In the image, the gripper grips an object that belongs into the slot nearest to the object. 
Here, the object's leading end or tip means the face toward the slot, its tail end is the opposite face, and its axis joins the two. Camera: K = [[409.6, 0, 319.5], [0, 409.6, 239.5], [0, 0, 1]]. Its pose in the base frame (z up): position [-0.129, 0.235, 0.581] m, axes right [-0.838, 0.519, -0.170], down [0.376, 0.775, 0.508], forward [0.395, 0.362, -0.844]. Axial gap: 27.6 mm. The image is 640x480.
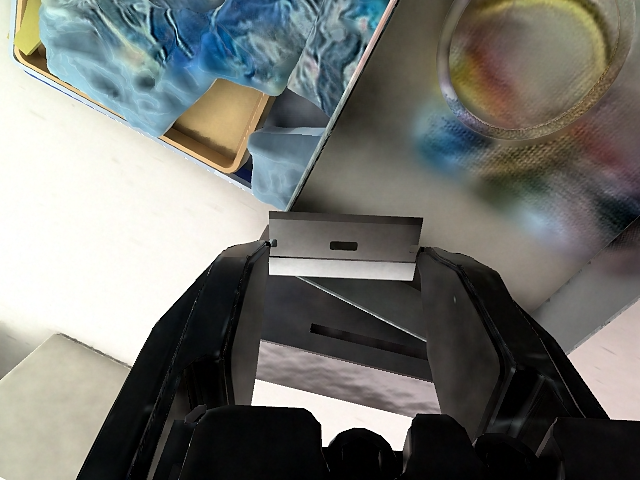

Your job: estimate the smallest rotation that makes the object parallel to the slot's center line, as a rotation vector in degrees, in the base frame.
[-1, 0, -7]
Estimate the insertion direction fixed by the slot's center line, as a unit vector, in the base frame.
[0.66, 0.75, 0.00]
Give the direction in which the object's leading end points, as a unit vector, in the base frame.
[0.56, 0.83, 0.01]
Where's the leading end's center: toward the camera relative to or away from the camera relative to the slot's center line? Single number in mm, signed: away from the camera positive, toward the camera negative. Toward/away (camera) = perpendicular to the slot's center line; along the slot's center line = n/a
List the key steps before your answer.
Leading end at [340, 277], slot at [374, 342]
Gap along the axis ≈ 27.6 mm
Pushed straight in, it lands at [323, 347]
Its miss has a component of 20.0 px toward the camera
Scale that way ≈ 2.3 px/mm
Offset = 20.0 / 2.3 = 8.7 mm
So: -8.7
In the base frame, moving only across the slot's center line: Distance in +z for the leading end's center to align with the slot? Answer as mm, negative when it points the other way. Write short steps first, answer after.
Move right ≈ 14.8 mm, along [-0.74, 0.66, 0.10]
Move away from the camera ≈ 8.7 mm, along [-0.08, 0.07, -0.99]
z: 14.8 × 0.1 + 8.7 × -0.99 = -7.1 mm
So: -7.1
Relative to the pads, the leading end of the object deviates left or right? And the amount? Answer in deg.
Right, 1°
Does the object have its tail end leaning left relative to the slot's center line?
Yes
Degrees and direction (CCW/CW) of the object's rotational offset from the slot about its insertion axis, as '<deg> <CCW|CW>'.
8 CCW
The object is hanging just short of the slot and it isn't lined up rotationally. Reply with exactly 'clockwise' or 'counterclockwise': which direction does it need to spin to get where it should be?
clockwise
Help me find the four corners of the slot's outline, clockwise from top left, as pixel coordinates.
[311, 323], [438, 353], [439, 363], [309, 332]
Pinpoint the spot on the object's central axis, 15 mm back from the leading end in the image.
[345, 229]
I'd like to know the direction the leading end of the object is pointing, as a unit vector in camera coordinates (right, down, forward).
[-0.05, 0.86, 0.51]
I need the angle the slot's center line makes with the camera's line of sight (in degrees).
46°
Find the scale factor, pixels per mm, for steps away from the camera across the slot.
2.2
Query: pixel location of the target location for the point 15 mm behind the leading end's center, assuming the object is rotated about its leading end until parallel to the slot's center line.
[352, 231]
